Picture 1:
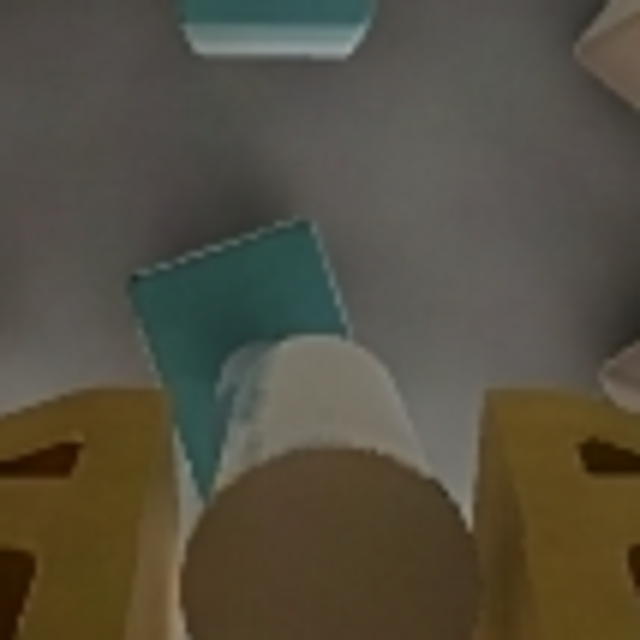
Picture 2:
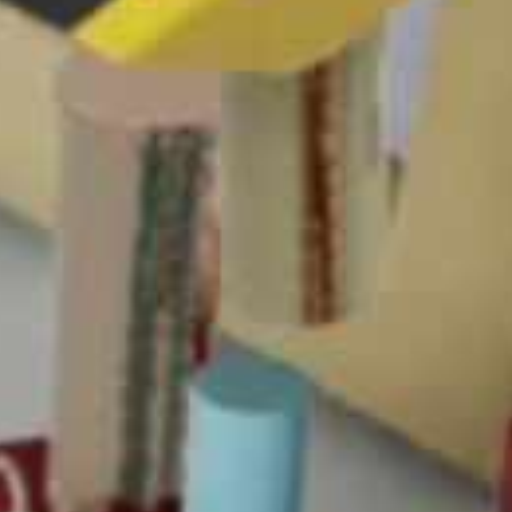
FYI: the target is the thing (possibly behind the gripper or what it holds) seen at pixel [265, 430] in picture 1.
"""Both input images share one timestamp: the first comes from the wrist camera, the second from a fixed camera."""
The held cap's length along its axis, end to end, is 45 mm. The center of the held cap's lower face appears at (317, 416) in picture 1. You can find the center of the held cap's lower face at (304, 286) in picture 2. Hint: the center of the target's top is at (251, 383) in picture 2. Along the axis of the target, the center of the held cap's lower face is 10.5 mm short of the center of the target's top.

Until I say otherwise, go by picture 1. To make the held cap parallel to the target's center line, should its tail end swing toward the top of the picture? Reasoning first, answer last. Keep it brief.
Leading end at (317, 416)
30 mm back along its center line: (325, 516)
If it were straight, that would be at (335, 475)
The difference has a component of 41.6 px toward the bottom of the picture
At about 17.22 px/mm, that's 41.6 / 17.22 = 2.4 mm
Its tail end leans asin(2.4 / 30) = 5° that way, so its leading end points toward the top of the picture
Answer: Yes
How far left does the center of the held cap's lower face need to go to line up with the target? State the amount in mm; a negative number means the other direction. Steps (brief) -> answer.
Leading end at (317, 416), target at (265, 430)
Gap along the axis ≈ 10.5 mm
Pushed straight on, it lands at (312, 402)
Its miss has a component of 47.7 px right
Scale that way ≈ 12.35 px/mm
Offset = 47.7 / 12.35 = 3.9 mm
Answer: 3.9
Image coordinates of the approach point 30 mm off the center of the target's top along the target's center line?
(266, 487)
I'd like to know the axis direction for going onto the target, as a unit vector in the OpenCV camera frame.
[-0.04, 0.09, 1.00]
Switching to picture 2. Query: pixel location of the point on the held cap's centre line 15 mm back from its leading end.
(301, 112)
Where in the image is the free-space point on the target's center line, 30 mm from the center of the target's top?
(275, 38)
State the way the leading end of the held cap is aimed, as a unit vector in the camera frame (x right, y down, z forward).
[0.01, 0.86, 0.51]
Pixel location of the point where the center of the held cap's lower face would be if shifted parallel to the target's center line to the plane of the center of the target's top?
(295, 404)
